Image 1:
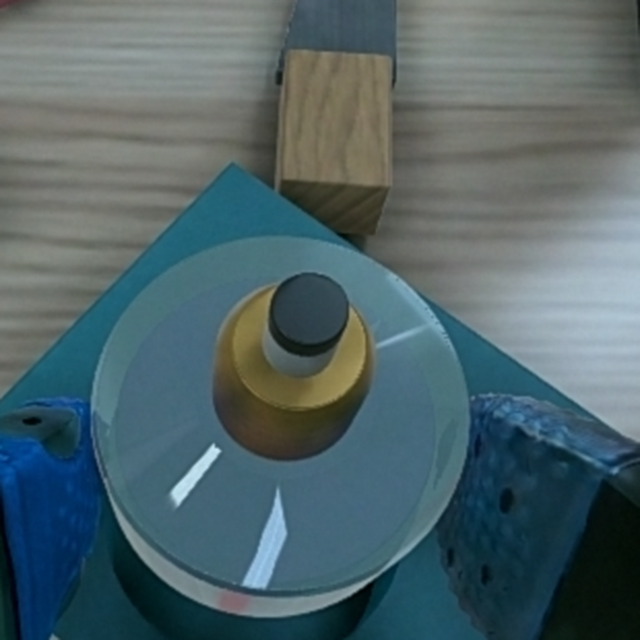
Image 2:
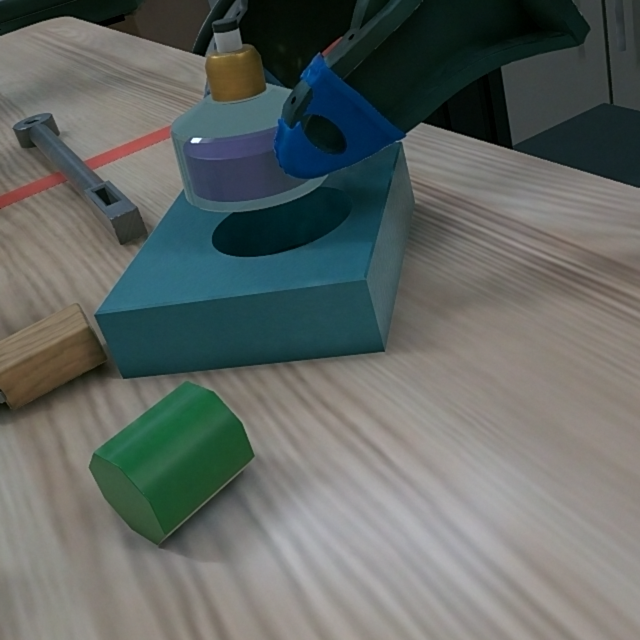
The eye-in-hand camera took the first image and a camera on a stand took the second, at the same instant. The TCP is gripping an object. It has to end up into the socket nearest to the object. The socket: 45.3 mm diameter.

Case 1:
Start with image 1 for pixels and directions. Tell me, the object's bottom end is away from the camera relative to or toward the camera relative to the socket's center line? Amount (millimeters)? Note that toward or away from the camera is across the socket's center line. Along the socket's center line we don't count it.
away, 4 mm

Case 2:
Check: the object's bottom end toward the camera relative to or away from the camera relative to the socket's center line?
away

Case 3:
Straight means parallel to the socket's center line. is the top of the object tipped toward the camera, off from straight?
yes

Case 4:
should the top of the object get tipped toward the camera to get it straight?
no
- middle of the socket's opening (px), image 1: (253, 516)
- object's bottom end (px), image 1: (264, 460)
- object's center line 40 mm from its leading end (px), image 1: (299, 344)
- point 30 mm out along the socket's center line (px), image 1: (273, 439)
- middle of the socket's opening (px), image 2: (281, 219)
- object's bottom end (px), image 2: (257, 183)
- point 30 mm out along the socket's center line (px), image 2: (253, 129)
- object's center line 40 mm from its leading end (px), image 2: (230, 49)
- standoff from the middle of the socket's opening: 14 mm
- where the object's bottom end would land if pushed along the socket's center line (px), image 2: (270, 224)
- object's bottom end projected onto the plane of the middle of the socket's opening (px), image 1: (256, 493)

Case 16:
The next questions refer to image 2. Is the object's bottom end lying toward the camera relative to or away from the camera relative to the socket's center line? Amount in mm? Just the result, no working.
toward, 1 mm

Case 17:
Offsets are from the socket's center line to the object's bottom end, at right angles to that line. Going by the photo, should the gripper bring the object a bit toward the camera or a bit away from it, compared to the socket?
A bit away from the camera, 1 mm.

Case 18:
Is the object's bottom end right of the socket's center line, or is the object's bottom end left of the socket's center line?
left
